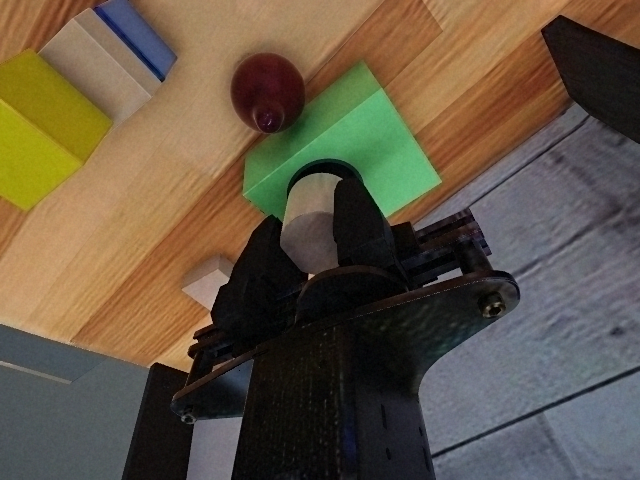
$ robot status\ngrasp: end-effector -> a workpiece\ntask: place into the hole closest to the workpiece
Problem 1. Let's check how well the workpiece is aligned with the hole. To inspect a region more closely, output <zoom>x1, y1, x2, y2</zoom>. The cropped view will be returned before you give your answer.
<zoom>250, 130, 410, 290</zoom>
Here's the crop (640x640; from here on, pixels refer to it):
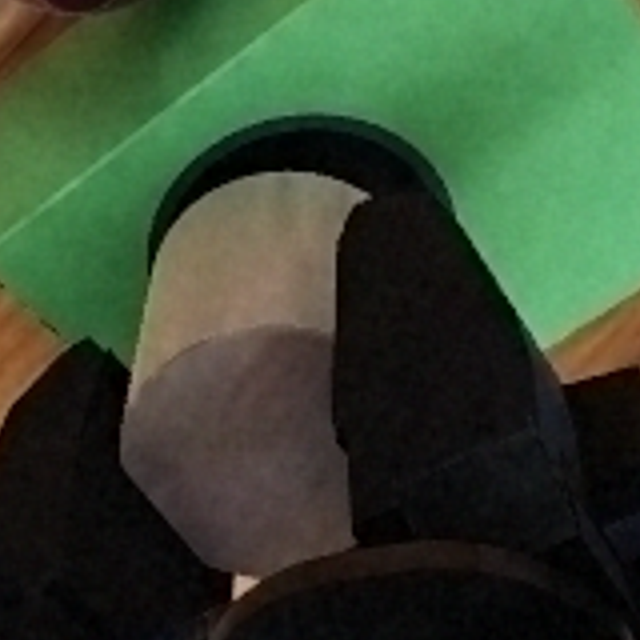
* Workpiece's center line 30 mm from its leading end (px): [279, 463]
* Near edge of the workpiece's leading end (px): [264, 169]
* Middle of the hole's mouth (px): [303, 254]
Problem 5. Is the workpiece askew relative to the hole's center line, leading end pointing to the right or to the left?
Right
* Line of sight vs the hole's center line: 34.4°
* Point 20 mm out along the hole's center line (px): [327, 364]
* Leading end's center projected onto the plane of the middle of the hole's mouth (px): [281, 254]
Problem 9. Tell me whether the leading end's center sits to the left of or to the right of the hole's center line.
Left
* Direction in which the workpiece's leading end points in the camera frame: [0.03, -0.59, 0.80]
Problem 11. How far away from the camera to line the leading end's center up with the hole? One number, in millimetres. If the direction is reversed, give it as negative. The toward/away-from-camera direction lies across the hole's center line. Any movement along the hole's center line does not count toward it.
0.5
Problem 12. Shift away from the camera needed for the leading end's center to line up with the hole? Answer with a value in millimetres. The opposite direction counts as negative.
0.5
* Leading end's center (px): [288, 293]
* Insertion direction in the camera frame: [-0.11, -0.65, 0.75]
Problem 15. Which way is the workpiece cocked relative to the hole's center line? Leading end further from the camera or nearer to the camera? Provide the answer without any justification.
Further
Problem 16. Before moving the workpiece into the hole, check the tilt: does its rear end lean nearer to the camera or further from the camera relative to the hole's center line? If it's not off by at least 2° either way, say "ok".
Nearer
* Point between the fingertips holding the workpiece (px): [285, 362]
